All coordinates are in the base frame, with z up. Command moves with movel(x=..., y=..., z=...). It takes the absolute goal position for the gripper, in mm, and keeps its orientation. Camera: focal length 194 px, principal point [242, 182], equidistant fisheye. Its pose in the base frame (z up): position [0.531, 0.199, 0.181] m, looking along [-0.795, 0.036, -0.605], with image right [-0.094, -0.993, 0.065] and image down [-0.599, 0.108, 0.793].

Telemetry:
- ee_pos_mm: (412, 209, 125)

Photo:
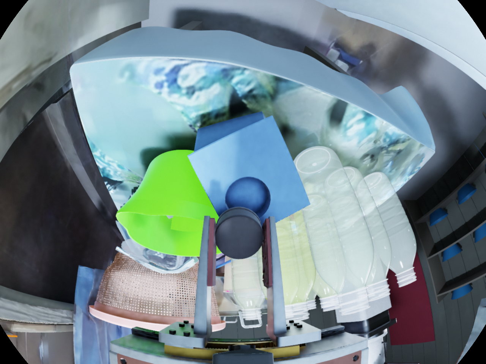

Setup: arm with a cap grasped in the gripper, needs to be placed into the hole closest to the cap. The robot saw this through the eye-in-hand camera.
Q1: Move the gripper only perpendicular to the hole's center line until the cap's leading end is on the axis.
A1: movel(x=425, y=199, z=111)

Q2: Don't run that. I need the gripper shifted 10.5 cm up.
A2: movel(x=412, y=209, z=230)
